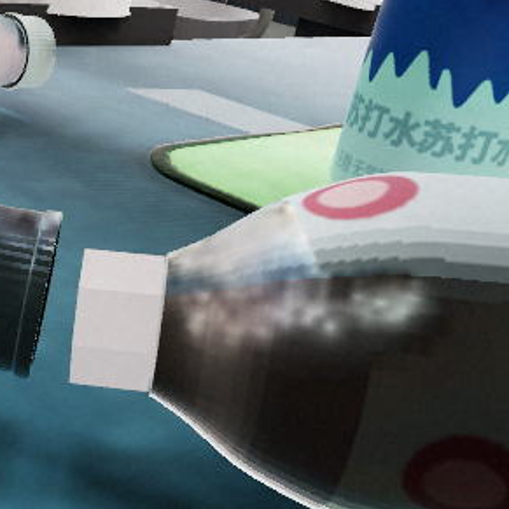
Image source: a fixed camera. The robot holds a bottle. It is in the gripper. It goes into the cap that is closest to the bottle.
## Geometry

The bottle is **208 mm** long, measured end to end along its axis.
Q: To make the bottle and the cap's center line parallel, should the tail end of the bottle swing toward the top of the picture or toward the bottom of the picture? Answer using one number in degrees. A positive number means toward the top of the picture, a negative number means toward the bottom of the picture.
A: -5

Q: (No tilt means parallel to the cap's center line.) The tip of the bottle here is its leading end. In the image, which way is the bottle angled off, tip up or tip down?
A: Tip down

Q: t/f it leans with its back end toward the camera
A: true

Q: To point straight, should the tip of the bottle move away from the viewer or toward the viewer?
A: toward

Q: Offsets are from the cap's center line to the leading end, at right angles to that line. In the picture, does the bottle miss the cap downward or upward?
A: It misses downward in the picture.
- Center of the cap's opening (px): (45, 297)
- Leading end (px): (77, 316)
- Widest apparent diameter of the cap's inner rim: 151 px
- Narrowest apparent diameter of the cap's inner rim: 4 px
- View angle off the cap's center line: 89°
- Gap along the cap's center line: 7.0 mm
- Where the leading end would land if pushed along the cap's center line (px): (43, 309)
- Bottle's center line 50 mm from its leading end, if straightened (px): (329, 364)
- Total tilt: 5°
